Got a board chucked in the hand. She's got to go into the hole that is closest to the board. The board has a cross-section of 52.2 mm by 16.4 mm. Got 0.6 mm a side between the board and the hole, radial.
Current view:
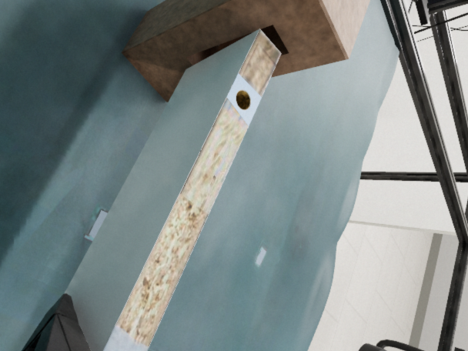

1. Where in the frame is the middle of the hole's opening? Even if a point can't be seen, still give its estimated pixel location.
[232, 55]
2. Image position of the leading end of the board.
[228, 62]
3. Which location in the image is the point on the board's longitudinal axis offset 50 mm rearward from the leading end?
[189, 139]
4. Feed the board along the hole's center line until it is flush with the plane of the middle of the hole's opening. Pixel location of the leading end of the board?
[233, 52]
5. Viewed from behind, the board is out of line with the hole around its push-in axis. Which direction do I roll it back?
Clockwise
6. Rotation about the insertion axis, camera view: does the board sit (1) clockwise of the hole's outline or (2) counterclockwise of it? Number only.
2
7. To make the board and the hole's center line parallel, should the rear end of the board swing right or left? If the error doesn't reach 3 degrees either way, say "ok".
ok
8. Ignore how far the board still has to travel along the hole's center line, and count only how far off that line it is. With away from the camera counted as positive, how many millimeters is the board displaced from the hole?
-1.9 mm
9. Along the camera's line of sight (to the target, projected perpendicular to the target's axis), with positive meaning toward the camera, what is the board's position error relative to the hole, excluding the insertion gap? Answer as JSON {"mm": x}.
{"mm": 1.9}
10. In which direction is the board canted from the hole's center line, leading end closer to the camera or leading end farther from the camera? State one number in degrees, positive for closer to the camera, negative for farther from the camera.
0.9
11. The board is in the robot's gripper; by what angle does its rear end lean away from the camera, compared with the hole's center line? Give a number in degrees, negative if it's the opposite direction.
0.9
